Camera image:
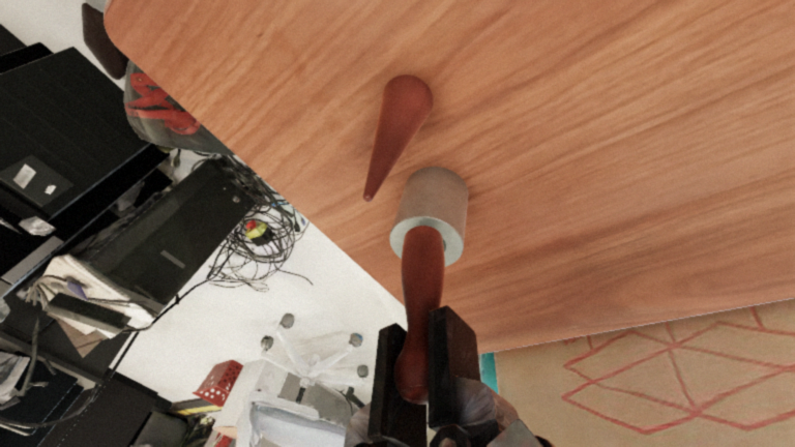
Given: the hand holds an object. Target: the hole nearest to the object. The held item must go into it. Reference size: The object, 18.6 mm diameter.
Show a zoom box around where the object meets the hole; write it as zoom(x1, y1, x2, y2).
zoom(330, 170, 540, 380)
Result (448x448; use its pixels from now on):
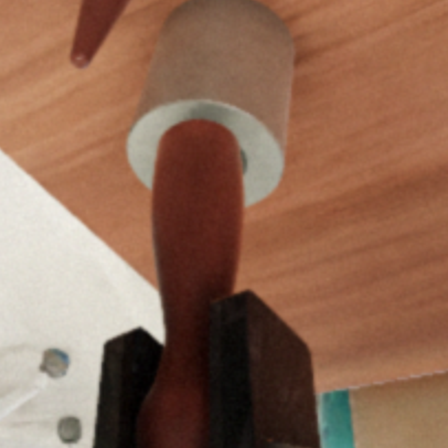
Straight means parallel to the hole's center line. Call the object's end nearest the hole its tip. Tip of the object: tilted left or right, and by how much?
Left by 8°
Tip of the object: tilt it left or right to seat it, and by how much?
Right by 8°
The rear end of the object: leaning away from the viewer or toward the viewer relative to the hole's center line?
toward
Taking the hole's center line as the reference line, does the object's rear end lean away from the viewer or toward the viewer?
toward
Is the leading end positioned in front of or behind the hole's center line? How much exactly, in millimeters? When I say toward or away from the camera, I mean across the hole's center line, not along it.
in front, 12 mm
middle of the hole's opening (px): (203, 160)
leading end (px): (198, 148)
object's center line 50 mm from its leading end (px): (196, 356)
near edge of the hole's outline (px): (209, 129)
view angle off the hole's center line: 47°
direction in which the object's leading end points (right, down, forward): [0.06, -0.66, 0.75]
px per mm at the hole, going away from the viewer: 3.0
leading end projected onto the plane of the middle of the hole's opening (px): (203, 123)
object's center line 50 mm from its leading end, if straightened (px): (154, 357)
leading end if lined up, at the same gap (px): (198, 185)
